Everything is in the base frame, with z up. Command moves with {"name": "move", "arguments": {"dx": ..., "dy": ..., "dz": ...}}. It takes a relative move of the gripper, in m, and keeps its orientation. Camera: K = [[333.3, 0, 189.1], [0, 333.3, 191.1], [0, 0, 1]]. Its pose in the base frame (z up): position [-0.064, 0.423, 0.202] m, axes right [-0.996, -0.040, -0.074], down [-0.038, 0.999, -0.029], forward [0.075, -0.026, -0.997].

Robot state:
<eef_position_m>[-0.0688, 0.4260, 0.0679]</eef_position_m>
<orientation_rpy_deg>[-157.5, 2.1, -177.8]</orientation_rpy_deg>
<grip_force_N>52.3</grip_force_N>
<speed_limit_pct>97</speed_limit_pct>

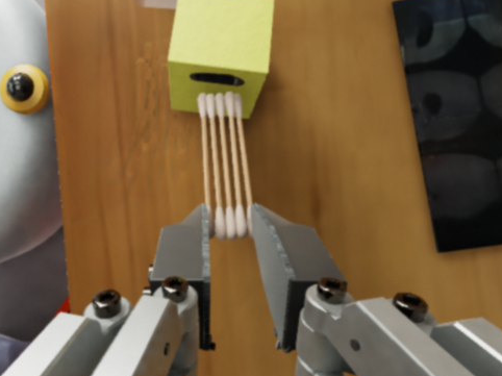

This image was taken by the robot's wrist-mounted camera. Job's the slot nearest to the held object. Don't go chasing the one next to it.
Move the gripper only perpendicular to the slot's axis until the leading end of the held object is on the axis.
{"name": "move", "arguments": {"dx": 0.0017, "dy": -0.0005, "dz": 0.0014}}
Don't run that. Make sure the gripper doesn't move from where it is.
{"name": "move", "arguments": {"dx": 0.0000, "dy": 0.0000, "dz": 0.0000}}
